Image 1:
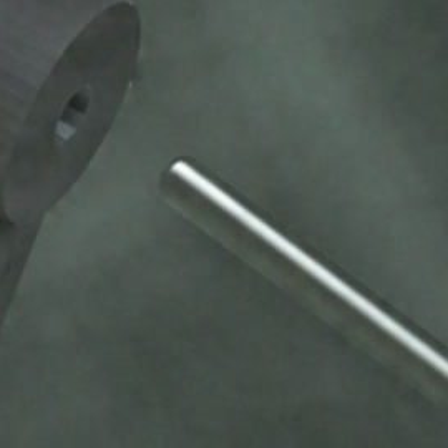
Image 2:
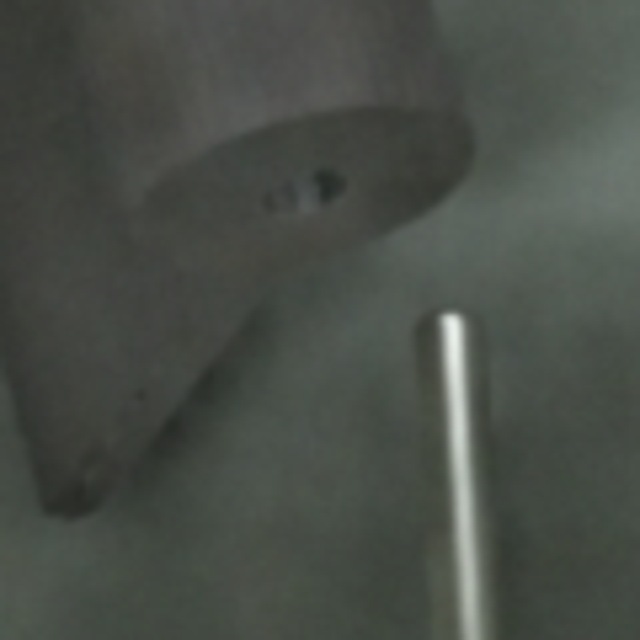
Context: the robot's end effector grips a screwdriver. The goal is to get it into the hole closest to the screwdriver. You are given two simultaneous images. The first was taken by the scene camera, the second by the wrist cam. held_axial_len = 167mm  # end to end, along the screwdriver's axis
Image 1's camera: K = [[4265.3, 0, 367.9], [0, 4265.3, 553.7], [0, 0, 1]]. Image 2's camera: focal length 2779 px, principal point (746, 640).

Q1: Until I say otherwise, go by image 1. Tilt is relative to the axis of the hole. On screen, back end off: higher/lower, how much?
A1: Lower, 7°

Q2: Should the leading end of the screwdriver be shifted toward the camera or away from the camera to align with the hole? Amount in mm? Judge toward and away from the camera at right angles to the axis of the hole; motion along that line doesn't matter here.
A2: toward, 10.8 mm

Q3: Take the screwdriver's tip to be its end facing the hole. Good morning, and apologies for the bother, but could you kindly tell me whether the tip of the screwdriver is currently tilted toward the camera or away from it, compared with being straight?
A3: Away

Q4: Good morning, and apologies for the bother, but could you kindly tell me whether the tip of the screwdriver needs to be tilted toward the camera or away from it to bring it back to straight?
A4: Toward
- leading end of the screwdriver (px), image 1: (170, 173)
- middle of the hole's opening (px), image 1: (73, 114)
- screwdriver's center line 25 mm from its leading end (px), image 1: (374, 324)
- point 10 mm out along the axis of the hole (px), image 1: (168, 166)
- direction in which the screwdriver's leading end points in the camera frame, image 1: [-0.74, -0.56, 0.37]
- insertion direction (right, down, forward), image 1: [-0.85, -0.48, 0.21]
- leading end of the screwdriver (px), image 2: (448, 317)
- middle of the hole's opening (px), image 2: (304, 193)
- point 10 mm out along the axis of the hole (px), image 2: (348, 341)
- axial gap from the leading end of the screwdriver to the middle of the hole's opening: 7.1 mm
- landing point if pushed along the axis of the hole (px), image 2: (417, 217)
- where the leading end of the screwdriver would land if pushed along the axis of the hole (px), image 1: (104, 137)
